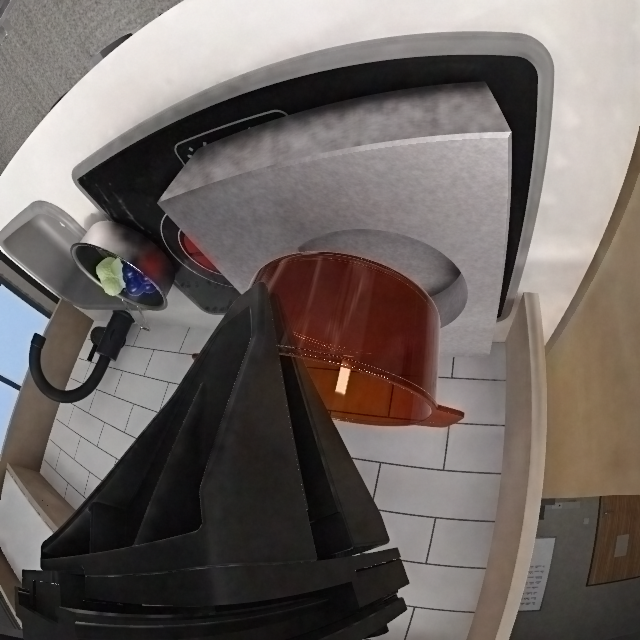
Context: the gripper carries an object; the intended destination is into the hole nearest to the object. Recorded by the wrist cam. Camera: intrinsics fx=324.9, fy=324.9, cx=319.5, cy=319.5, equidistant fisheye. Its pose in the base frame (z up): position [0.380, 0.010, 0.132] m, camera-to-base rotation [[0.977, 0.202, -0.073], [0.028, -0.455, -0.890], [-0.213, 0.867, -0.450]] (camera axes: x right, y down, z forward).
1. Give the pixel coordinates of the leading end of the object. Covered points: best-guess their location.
(344, 310)
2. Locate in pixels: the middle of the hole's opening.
(374, 295)
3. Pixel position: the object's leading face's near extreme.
(349, 251)
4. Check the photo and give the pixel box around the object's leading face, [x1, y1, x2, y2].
[255, 248, 438, 349]
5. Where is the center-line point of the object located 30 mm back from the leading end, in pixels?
(327, 377)
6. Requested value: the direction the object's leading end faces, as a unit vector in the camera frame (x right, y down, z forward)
[0.24, -0.87, 0.44]
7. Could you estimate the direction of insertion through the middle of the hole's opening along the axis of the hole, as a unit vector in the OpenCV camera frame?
[0.21, -0.87, 0.45]
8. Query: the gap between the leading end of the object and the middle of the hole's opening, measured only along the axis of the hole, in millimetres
14.6 mm
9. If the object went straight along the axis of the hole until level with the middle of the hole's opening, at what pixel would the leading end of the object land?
(349, 282)
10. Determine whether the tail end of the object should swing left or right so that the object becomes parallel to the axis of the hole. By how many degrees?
Right, 1.5°
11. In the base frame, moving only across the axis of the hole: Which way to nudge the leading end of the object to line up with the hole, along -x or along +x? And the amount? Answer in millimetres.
+x, 12.2 mm
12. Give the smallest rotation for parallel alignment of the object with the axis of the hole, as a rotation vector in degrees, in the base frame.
[-1, 1, 0]
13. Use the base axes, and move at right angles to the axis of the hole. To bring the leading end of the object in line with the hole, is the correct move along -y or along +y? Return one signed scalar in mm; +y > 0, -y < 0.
-6.3
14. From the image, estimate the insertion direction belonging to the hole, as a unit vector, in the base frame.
[0.00, 0.00, -1.00]
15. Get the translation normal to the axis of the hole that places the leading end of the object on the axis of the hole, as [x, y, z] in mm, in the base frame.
[12.2, -6.3, 0.0]
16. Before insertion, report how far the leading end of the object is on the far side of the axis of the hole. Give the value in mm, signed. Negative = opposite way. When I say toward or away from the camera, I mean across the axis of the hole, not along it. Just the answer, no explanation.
-6.8
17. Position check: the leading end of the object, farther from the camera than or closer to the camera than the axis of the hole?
Closer
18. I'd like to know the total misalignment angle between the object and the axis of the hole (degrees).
1.6°
